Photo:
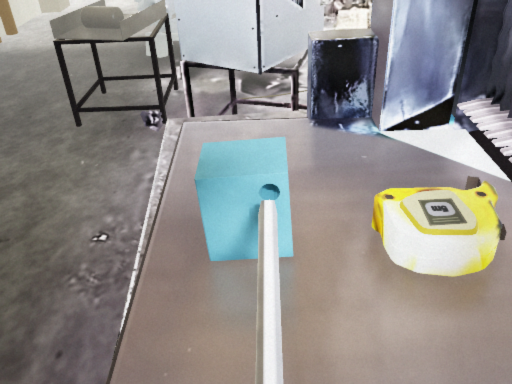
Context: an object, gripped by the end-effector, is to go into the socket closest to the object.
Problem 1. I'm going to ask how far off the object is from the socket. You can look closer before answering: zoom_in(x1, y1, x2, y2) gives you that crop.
zoom_in(210, 140, 320, 250)
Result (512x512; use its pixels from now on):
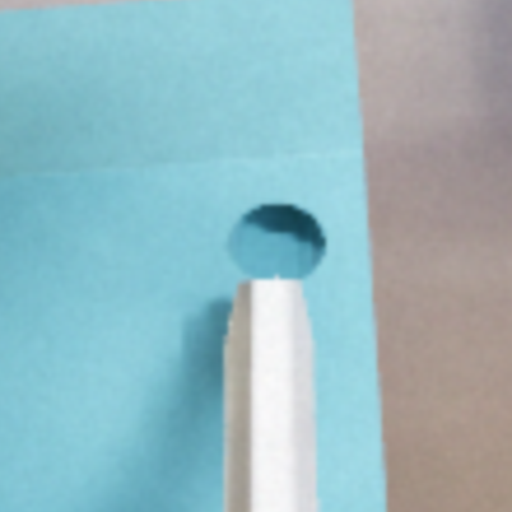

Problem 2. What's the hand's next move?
Shift the object 3.9 mm to the far side. Then slide it straight in.

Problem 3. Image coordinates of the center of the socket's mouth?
[275, 244]

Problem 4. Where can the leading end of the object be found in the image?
[269, 282]

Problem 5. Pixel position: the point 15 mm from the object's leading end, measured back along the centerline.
[267, 370]

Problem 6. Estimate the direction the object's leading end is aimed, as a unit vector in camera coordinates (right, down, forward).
[0.03, -0.52, 0.86]

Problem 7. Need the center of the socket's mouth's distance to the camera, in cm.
22.5 cm

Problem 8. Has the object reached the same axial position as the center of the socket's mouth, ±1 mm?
no

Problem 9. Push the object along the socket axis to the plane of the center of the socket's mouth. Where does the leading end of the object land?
[268, 212]
